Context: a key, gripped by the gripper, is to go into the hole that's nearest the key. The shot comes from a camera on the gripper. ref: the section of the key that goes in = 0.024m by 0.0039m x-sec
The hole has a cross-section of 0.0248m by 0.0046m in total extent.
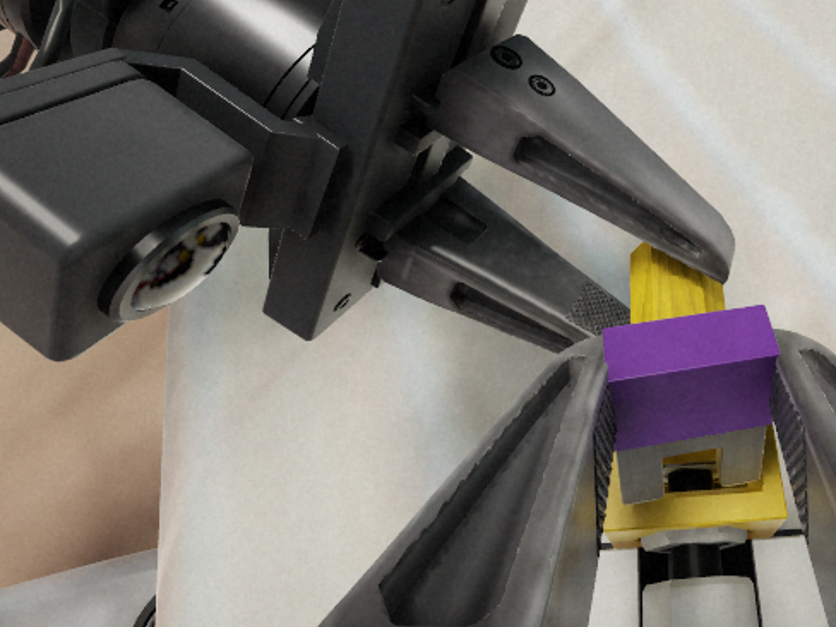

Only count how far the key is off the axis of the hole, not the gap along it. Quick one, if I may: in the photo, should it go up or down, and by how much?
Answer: Up, 2.2 mm
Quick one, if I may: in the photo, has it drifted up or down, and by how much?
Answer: Down, 2.2 mm
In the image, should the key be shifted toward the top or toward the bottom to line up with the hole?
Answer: Toward the top
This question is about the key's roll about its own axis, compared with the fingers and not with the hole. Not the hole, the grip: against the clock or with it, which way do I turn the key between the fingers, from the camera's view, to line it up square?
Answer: with
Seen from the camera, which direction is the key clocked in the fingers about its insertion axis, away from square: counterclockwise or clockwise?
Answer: counterclockwise
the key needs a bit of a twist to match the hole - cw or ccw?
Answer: cw
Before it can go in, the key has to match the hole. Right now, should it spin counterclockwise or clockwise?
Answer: clockwise
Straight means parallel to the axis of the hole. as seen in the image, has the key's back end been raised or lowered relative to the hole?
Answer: it's been raised.
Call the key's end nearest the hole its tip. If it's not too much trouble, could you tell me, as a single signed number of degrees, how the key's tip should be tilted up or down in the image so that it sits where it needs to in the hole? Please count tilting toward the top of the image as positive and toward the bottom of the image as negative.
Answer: +14°
